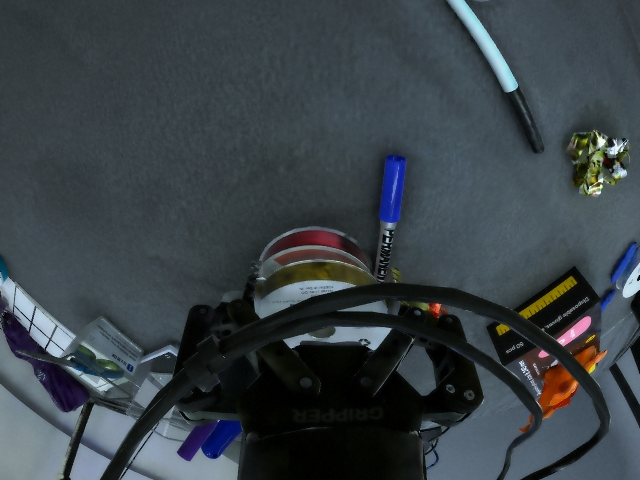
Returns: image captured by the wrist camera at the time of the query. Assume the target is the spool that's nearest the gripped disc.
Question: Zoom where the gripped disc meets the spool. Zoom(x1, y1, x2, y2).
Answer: zoom(170, 100, 450, 380)
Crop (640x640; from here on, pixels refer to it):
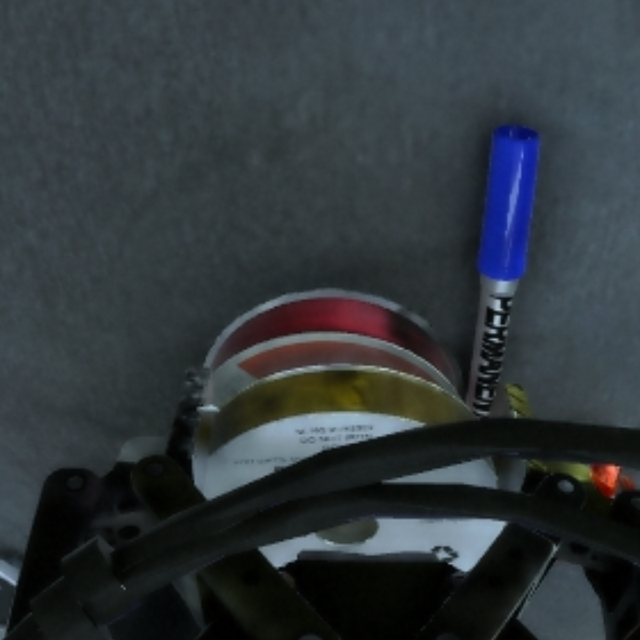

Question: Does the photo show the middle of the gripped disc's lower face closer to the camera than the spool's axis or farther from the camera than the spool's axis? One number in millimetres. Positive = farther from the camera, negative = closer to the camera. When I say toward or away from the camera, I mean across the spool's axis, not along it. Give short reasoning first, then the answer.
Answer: Leading end at (342, 477), spool at (327, 451)
Gap along the axis ≈ 13.2 mm
Pushed straight on, it lands at (343, 448)
Its miss has a component of 3.0 px closer to the camera
Scale that way ≈ 2.01 px/mm
Offset = 3.0 / 2.01 = 1.5 mm
Answer: -1.5

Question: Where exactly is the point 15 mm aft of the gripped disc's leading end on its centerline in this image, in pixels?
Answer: (342, 513)

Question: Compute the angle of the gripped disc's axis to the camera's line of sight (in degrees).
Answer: 50

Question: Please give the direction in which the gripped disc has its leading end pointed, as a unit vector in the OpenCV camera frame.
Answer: [0.01, -0.59, 0.80]

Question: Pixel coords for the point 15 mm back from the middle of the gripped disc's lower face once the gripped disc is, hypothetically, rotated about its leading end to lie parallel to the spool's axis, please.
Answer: (341, 512)

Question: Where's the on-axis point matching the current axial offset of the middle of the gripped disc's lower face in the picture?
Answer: (326, 479)
